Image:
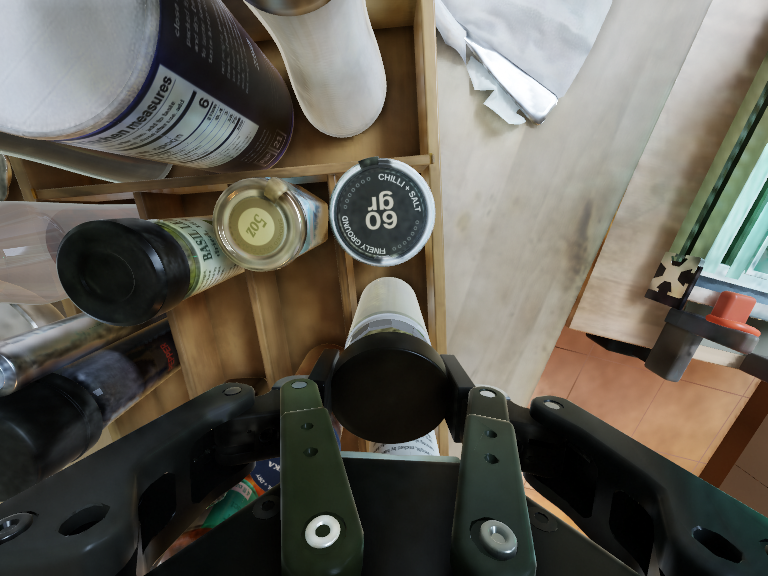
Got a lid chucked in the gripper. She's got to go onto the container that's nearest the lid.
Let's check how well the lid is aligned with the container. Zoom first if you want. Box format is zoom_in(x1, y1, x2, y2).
zoom_in(280, 260, 480, 460)
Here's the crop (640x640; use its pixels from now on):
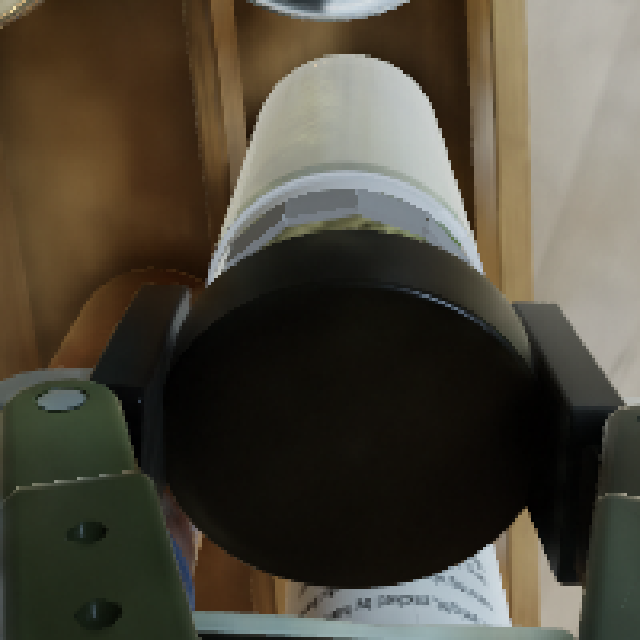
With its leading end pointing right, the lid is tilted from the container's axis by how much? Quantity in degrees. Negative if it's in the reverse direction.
0
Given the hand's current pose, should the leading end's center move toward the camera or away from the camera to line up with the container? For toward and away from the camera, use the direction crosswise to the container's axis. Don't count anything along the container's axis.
Away
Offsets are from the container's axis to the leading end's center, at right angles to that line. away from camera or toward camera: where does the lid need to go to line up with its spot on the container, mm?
away from camera, 2.2 mm
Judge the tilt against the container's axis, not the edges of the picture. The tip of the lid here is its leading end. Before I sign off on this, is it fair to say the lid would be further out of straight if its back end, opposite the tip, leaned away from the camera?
Yes
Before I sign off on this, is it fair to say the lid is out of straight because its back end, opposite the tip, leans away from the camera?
Yes
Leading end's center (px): (351, 384)
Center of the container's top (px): (345, 338)
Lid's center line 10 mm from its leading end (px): (351, 435)
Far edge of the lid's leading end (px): (353, 519)
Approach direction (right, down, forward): [0.01, -0.25, 0.97]
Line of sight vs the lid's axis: 40 deg
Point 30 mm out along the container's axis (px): (346, 458)
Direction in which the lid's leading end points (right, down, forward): [0.02, -0.39, 0.92]
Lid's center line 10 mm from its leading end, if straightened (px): (352, 426)
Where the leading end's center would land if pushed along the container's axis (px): (350, 326)
